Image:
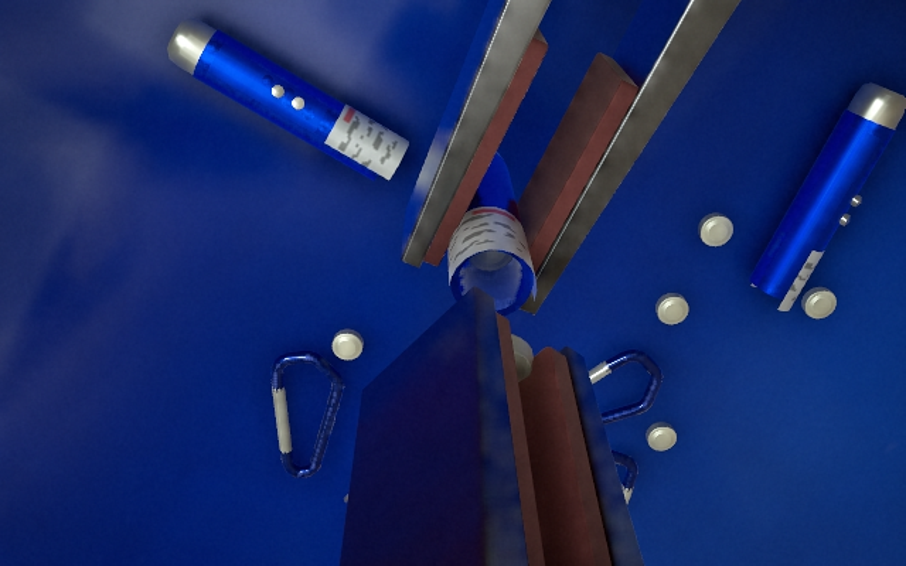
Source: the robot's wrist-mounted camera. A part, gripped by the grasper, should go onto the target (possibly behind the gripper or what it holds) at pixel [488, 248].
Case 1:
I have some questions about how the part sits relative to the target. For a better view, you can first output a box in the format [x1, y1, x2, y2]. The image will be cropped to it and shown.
[300, 140, 570, 410]
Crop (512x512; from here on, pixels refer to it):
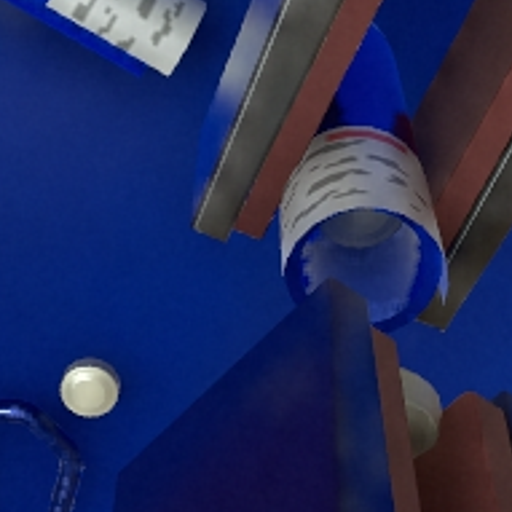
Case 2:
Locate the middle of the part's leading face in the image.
[379, 399]
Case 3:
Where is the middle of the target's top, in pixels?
[356, 205]
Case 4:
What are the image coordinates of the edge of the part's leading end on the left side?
[318, 397]
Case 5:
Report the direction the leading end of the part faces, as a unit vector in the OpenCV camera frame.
[0.13, -0.74, 0.66]
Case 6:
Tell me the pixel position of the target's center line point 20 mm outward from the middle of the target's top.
[367, 301]
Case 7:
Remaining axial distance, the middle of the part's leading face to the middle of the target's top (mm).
31.8 mm
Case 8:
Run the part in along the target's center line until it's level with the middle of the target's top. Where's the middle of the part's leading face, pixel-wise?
[360, 227]
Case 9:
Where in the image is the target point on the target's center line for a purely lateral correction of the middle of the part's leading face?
[376, 372]
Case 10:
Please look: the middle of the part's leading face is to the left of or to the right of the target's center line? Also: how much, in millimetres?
0.0 mm
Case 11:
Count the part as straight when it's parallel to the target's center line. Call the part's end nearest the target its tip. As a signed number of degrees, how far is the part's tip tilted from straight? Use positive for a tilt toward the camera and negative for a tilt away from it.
+22.8°
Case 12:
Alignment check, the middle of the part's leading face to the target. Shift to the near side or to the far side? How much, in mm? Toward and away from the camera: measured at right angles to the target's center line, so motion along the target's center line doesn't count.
2.2 mm to the near side
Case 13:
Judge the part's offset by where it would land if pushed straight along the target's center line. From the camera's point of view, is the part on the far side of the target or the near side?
The far side
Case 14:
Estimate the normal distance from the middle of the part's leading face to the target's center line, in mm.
2.2
